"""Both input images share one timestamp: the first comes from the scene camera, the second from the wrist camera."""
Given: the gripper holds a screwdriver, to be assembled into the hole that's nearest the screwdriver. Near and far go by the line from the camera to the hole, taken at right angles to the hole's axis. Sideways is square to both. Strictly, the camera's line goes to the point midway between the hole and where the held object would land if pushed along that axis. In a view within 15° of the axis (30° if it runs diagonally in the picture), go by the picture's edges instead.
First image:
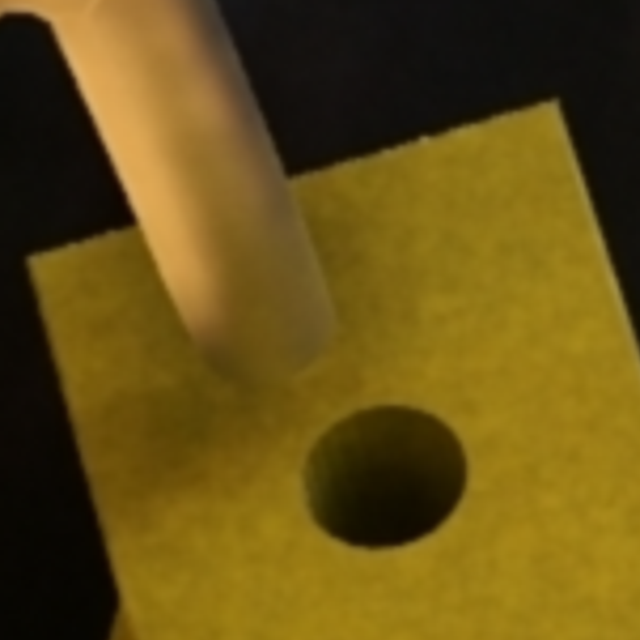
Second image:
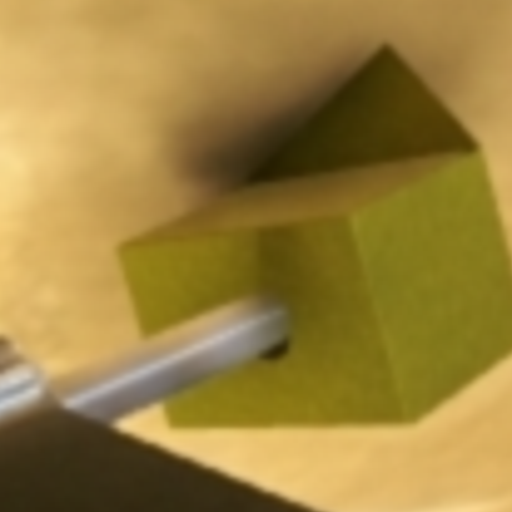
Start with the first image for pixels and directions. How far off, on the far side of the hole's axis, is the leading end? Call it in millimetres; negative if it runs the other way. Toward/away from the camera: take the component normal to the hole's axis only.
+7
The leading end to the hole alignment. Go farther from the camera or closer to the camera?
Closer
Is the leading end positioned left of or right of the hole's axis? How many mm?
Left, 4 mm
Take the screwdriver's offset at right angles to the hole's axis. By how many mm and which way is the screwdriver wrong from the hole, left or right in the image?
4 mm left
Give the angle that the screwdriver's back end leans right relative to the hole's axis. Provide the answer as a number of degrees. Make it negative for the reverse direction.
-3.5
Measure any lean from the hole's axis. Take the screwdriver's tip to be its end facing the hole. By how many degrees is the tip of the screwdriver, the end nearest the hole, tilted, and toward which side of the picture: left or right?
3.5° to the right
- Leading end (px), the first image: (264, 326)
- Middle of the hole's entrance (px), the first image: (384, 476)
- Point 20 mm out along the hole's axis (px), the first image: (332, 286)
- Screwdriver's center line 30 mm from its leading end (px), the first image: (144, 37)
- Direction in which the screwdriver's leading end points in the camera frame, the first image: [0.22, 0.52, 0.83]
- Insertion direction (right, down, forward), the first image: [0.16, 0.54, 0.83]
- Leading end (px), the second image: (268, 318)
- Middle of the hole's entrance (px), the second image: (264, 331)
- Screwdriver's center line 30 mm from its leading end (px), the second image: (125, 382)
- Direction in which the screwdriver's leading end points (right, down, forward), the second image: [0.68, -0.22, 0.70]
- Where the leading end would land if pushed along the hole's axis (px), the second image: (295, 302)
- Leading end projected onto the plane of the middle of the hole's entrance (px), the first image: (283, 390)
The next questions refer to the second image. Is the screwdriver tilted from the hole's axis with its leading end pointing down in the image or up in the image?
Down
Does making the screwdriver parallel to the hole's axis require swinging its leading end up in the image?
Yes
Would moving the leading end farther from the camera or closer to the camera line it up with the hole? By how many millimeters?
Farther, 8 mm
